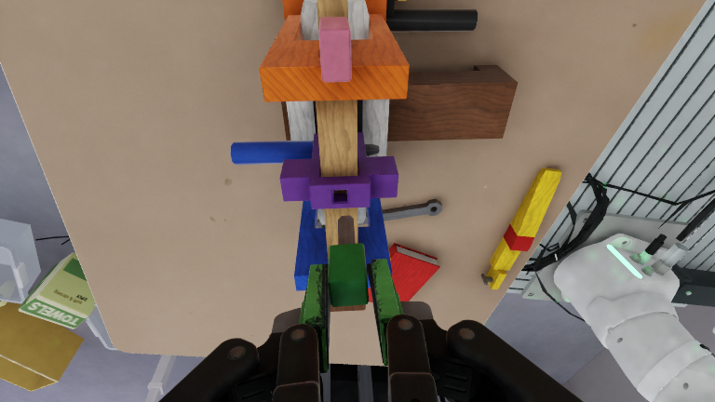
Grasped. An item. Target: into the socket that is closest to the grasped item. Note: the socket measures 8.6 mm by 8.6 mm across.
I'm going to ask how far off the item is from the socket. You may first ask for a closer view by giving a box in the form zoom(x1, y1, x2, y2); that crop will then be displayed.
zoom(290, 150, 410, 270)
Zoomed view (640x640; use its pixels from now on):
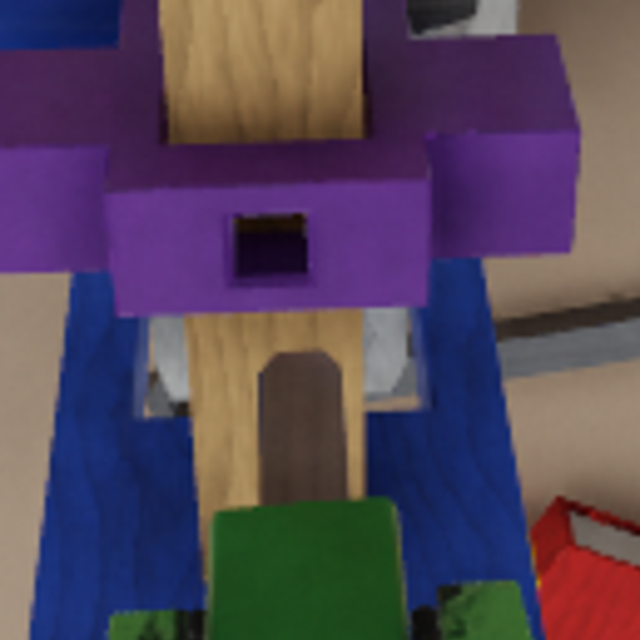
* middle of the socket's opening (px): (270, 250)
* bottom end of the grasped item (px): (301, 370)
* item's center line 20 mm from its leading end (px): (306, 501)
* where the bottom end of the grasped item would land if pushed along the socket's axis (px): (295, 210)
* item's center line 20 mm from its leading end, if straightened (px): (307, 512)
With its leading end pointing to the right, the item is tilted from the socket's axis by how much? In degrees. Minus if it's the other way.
0
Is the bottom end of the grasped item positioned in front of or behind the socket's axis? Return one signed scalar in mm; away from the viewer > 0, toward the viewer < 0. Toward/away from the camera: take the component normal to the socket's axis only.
-5.4
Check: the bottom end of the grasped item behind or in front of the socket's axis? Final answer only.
in front
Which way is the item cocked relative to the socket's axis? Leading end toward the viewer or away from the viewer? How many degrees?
4° away
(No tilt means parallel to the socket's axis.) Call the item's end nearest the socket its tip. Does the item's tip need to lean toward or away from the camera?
It needs to lean toward the camera.
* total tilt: 4°
